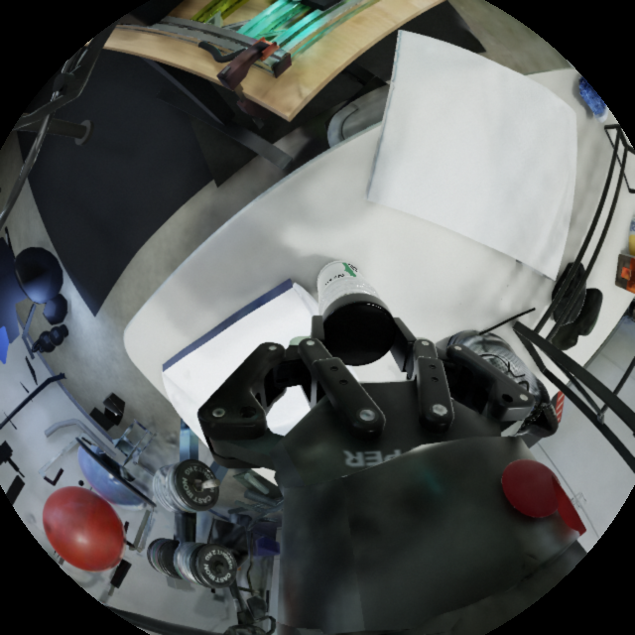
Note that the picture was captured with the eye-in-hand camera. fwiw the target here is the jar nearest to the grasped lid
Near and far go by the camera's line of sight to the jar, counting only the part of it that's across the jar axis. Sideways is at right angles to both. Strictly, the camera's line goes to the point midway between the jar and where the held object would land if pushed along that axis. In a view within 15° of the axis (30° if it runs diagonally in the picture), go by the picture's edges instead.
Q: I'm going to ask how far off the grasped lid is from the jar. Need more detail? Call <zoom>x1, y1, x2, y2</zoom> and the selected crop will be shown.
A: <zoom>310, 280, 420, 390</zoom>
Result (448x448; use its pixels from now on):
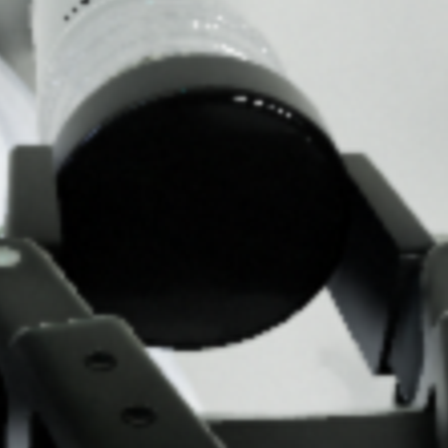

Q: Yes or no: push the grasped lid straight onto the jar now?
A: No. Tilt the grasped lid's rear end 4° right and 6° closer to the camera, pivoting on its leading end. Shift the grasped lid 4 mm closer to the camera. Then guide it straight on.
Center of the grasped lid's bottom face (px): (191, 189)
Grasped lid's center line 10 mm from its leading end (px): (199, 222)
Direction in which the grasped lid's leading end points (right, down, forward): [0.02, -0.49, 0.87]
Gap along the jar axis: 4 mm
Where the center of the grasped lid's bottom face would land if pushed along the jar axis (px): (187, 179)
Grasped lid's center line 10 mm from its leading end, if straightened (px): (201, 215)
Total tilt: 7°
